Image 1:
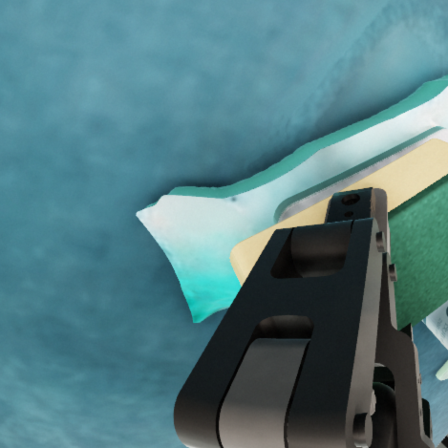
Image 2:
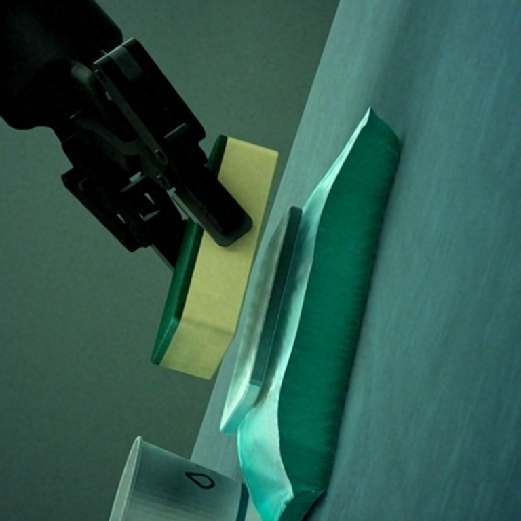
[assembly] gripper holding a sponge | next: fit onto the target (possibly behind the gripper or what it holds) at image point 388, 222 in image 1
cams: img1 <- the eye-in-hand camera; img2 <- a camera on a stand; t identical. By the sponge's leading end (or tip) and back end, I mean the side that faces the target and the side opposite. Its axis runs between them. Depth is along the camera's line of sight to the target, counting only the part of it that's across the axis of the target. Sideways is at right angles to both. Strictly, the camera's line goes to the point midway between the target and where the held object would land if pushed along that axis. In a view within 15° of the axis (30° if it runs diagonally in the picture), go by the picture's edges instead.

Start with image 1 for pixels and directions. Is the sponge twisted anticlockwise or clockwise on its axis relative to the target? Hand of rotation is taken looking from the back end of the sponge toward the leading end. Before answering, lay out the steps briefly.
Across its leading end, its midline runs from (255,303) to (445,190)
Matched to the target, that would run from (253,301) to (445,193)
So it's rolled about 2° anticlockwise
Answer: Anticlockwise
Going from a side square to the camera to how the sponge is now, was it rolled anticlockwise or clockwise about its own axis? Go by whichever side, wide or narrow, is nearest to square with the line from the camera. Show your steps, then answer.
Across its leading end, its midline runs from (255,303) to (445,190)
Square to the camera, that would run from (280,326) to (435,160)
So it's rolled about 22° clockwise
Answer: Clockwise
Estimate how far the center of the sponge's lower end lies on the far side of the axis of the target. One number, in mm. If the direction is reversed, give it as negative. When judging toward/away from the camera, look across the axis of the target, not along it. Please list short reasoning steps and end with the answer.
Image 1: leading end at (360,245), target at (388,222)
Image 2: leading end at (245,266), target at (253,318)
Let g be the gap along the axis, d the offset away from image 1's camera, and s the offset downward in image 1
s ≈ 17.4 mm
In image 1 it looks -4.0 mm out along the axis: 0.73 g + 0.68 d - 0.04 s = -4.0
In image 2 it looks 11.3 mm out along the axis: 0.99 g + 0.07 d + 0.09 s = 11.3
Solving: g = 11.0 mm, d = -16.7 mm
Answer: -16.7
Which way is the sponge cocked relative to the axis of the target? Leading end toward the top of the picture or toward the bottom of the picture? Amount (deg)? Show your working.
Leading end at (360,245)
30 mm back along its center line: (400,281)
If it were straight, that would be at (401,281)
The difference has a component of 0.3 px toward the bottom of the picture
At about 2.54 px/mm, that's 0.3 / 2.54 = 0.1 mm
Its back end leans asin(0.1 / 30) = 0° that way
Answer: 0°
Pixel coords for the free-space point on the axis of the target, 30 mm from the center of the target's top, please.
(428,249)
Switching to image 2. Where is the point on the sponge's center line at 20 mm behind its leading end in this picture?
(207,255)
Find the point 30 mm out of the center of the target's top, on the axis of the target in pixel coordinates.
(196,301)
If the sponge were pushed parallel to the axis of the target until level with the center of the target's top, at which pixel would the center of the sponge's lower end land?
(266,272)
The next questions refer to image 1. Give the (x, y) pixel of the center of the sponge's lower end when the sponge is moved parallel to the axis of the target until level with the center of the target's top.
(347,234)
